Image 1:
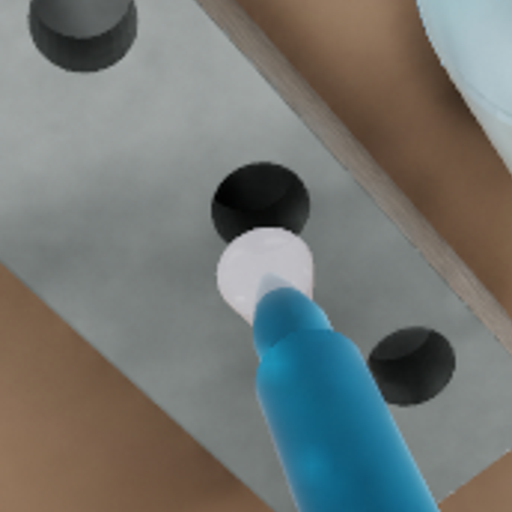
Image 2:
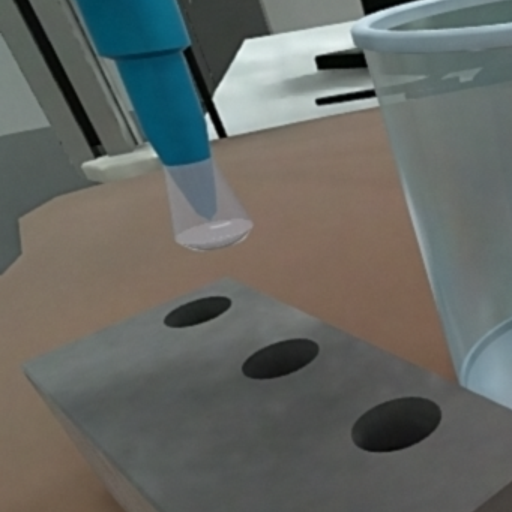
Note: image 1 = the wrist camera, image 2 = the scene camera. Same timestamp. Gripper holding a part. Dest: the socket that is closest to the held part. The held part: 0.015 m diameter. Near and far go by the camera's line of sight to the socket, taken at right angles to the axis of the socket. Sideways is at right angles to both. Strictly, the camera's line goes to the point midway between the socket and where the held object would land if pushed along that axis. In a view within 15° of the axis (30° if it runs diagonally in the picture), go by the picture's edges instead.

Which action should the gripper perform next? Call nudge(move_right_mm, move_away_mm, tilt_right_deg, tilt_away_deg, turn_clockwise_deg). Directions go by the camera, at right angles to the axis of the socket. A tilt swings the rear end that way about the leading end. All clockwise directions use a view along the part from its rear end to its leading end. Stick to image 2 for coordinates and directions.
nudge(2.0, -4.2, -3, -1, 0)
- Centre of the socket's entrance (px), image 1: (260, 208)
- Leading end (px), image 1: (263, 267)
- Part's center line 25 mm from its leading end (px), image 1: (295, 343)
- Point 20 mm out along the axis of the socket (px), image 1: (277, 262)
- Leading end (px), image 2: (218, 240)
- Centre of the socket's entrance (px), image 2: (281, 358)
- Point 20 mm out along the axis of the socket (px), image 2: (245, 276)
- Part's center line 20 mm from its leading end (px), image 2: (179, 138)
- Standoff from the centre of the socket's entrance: 27.3 mm
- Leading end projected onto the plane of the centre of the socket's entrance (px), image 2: (268, 353)
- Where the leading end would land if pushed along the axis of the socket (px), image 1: (241, 192)
